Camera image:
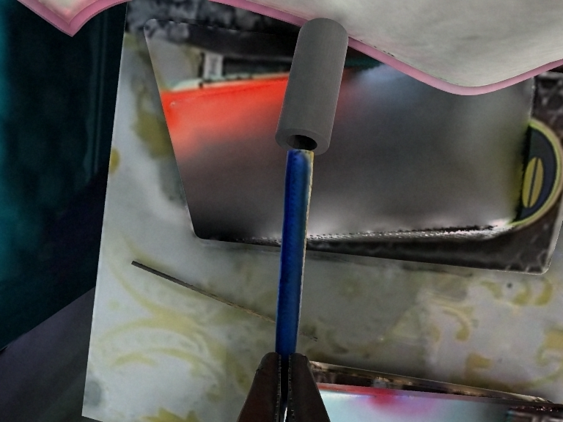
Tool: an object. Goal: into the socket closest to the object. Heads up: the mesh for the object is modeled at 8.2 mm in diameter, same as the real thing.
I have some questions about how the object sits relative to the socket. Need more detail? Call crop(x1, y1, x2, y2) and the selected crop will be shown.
crop(220, 110, 360, 250)
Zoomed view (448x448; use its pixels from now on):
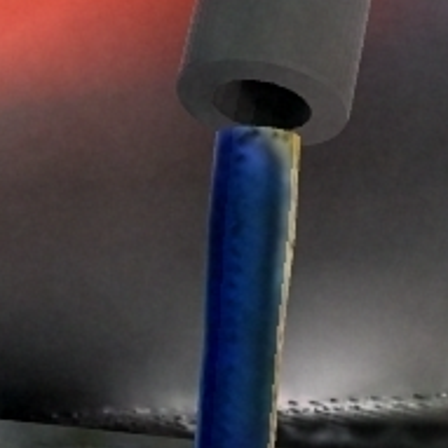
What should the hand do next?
Swing the object's tail end 7 deg left and 13 deg closer to the camera, pivoting on its leading end. Shift the object 0.002 m farther from the camera. Then push it straight in.
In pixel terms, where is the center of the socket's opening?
(261, 106)
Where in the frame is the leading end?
(258, 136)
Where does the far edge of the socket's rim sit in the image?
(256, 128)
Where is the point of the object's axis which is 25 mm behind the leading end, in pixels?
(237, 401)
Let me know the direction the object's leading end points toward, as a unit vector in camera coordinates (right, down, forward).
[0.08, -1.00, 0.04]
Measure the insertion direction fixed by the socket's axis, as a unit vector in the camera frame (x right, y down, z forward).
[0.20, -0.94, 0.26]
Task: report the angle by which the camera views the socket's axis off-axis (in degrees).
63 deg
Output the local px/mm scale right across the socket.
10.3
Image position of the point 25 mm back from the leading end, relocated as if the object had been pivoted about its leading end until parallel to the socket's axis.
(205, 391)
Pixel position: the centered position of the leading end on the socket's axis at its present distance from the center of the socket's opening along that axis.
(253, 144)
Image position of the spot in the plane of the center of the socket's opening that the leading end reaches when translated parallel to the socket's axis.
(266, 97)
